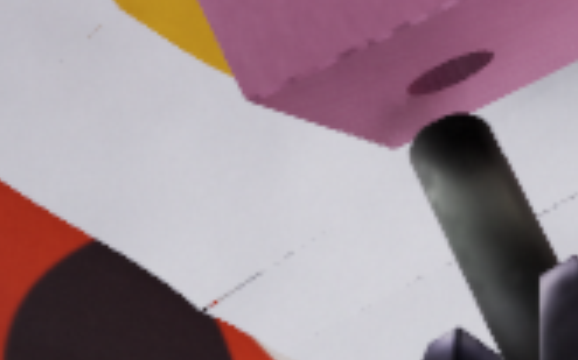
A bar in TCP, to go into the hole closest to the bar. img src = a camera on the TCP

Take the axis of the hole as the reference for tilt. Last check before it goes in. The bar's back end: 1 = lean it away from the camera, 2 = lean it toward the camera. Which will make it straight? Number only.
1
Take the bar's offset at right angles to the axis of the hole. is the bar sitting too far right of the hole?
no
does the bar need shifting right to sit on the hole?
yes
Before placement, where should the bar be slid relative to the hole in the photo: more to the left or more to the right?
It should be slid more to the right.
